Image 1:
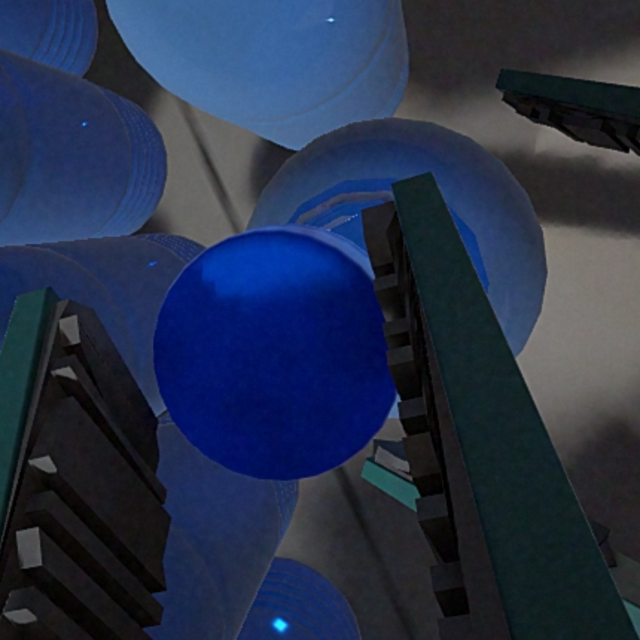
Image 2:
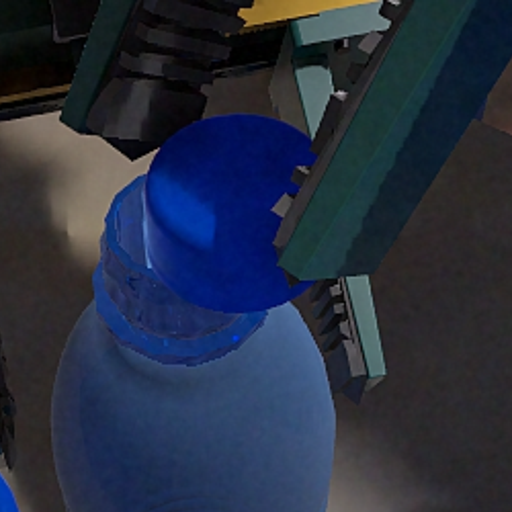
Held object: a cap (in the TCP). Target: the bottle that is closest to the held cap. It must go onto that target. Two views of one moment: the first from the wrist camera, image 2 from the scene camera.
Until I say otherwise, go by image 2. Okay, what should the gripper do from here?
Move the cap 0.0093 m left and 0.0053 m farther from the camera. Then guide it straight on.
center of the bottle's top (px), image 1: (365, 296)
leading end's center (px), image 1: (289, 339)
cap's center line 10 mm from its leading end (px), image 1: (275, 352)
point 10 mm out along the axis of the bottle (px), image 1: (358, 305)
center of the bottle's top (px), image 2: (179, 222)
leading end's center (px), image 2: (238, 237)
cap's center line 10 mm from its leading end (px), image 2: (238, 195)
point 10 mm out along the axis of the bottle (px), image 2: (176, 179)
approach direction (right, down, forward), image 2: [0.06, 0.53, 0.85]
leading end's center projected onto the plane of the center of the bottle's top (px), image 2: (238, 245)
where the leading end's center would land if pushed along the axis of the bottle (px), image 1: (292, 337)
